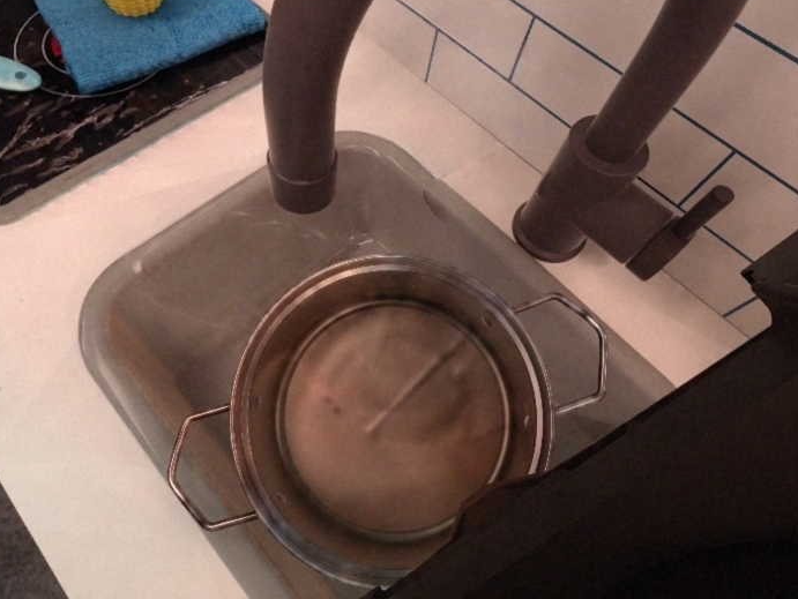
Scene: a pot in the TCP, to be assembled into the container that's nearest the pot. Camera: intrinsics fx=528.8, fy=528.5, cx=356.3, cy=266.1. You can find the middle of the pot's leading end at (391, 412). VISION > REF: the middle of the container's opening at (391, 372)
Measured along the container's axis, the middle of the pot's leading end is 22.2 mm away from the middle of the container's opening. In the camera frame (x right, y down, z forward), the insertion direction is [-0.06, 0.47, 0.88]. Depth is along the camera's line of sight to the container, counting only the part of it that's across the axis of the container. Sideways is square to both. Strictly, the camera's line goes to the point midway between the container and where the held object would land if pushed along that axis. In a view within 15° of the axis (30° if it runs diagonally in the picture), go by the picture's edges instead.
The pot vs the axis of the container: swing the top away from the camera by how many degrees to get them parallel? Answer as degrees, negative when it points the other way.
12
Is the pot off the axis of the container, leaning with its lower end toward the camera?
No
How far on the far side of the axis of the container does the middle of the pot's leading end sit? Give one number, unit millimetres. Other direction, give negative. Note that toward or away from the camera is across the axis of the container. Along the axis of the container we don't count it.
-21
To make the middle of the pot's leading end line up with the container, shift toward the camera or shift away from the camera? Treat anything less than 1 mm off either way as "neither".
Away
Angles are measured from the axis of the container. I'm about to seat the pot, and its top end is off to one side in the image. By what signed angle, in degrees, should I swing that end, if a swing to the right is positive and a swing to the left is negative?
5°
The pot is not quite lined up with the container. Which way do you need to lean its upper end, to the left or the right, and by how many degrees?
To the right, 5°
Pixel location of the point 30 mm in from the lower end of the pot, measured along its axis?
(387, 406)
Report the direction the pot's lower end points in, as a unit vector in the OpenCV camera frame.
[0.11, 0.32, 0.94]
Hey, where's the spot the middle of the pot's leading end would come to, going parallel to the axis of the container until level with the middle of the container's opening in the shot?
(385, 425)
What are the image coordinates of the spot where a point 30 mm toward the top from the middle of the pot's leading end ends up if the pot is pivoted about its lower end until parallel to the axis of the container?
(402, 391)
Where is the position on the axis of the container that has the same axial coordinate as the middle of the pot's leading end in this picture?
(397, 355)
